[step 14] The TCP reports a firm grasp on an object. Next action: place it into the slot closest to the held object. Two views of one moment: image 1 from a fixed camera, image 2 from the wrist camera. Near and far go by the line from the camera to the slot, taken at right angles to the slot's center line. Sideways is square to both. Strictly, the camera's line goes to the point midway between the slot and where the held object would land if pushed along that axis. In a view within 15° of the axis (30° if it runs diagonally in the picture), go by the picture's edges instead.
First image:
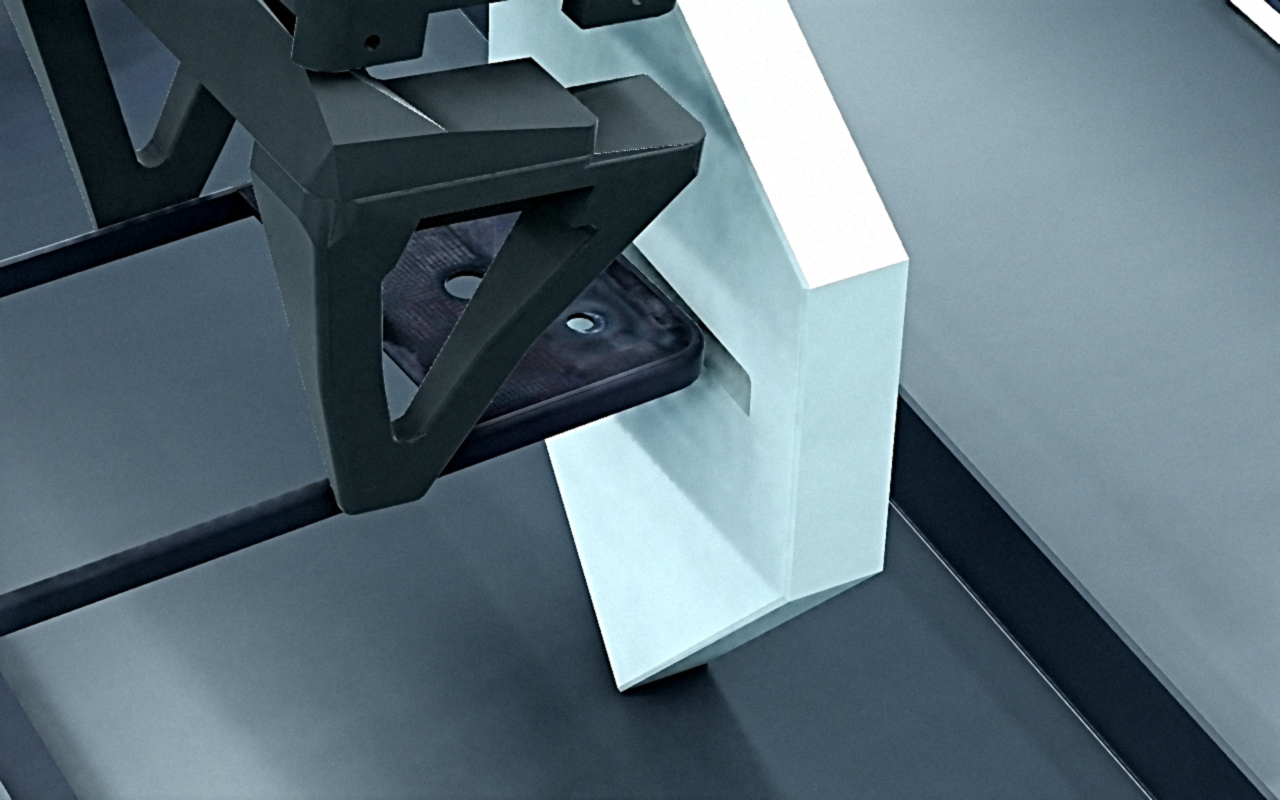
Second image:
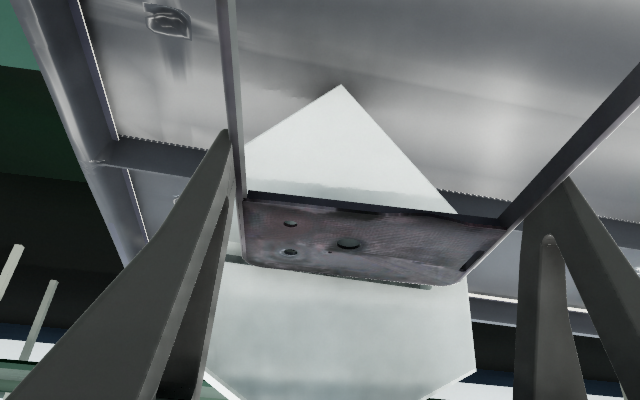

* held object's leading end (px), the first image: (593, 236)
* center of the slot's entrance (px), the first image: (633, 263)
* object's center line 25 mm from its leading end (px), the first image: (464, 280)
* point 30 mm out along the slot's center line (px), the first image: (470, 311)
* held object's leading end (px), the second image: (350, 270)
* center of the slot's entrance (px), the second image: (329, 266)
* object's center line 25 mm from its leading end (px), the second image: (362, 240)
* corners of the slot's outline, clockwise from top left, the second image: (223, 240), (431, 270), (432, 290), (219, 261)
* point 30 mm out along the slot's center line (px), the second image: (348, 229)
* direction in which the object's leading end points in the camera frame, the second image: [-0.10, 0.51, 0.85]
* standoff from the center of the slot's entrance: 4 mm
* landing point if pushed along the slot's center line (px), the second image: (347, 274)
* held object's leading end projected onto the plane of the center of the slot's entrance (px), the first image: (614, 230)
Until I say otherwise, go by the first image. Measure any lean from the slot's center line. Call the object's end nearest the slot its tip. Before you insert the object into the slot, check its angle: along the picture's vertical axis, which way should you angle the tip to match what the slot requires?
Down
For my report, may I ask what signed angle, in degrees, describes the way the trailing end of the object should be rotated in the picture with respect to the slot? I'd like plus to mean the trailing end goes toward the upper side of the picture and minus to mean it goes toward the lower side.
+2.4°
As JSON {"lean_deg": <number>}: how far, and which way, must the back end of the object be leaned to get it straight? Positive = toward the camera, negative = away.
{"lean_deg": -4.2}
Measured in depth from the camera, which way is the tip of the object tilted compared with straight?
Away from the camera
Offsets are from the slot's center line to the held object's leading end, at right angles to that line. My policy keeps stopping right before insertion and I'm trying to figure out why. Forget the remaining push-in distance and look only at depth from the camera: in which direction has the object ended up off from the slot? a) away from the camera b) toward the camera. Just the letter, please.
a
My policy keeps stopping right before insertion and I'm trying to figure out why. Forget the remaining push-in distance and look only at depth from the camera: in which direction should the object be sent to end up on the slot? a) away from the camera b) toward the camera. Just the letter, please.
b
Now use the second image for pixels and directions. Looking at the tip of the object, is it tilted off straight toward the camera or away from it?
Away
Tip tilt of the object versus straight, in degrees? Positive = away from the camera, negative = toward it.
+2.8°
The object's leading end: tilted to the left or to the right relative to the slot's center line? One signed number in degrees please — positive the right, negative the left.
3.9
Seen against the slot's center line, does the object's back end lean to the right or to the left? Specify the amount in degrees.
3.9° left
